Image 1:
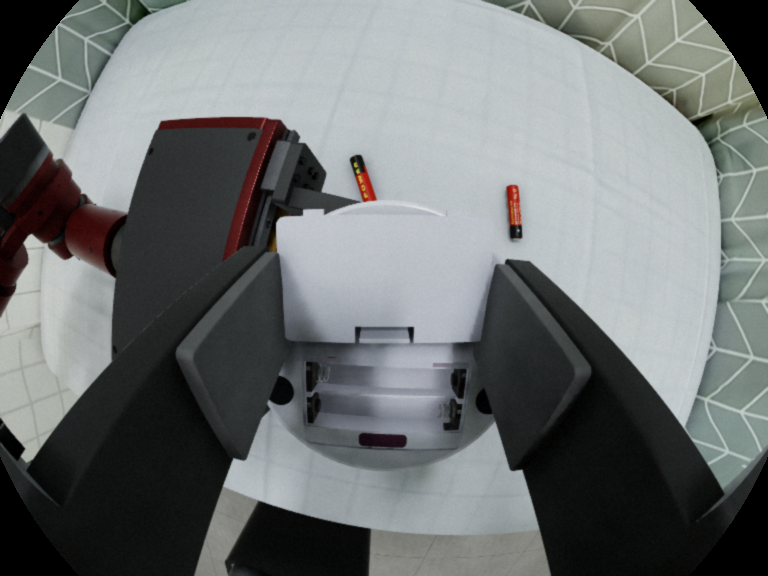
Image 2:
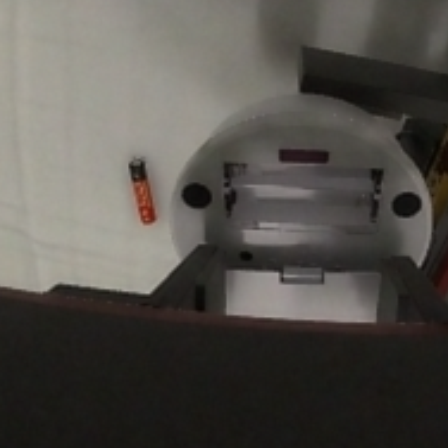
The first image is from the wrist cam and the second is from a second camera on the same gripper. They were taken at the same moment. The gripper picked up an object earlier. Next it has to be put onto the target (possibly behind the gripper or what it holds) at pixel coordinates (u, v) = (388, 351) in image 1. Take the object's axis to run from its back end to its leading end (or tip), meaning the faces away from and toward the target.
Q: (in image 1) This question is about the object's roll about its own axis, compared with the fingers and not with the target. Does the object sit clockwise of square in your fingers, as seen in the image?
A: No
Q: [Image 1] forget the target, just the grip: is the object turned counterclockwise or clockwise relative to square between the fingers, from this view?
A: counterclockwise
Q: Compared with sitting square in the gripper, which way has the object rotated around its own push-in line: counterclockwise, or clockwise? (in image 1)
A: It has rotated counterclockwise, by 2.5 degrees.
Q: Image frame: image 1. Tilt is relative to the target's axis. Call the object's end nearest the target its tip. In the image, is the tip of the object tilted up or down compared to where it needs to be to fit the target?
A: up
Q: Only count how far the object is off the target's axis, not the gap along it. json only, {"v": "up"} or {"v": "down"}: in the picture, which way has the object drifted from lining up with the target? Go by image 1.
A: {"v": "up"}
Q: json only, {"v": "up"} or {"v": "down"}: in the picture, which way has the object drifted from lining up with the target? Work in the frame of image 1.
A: {"v": "up"}
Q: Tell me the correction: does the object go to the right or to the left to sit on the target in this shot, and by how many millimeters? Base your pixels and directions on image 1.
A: To the right, 1.1 millimeters
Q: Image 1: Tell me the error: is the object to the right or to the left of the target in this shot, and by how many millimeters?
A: To the left, 1.1 millimeters
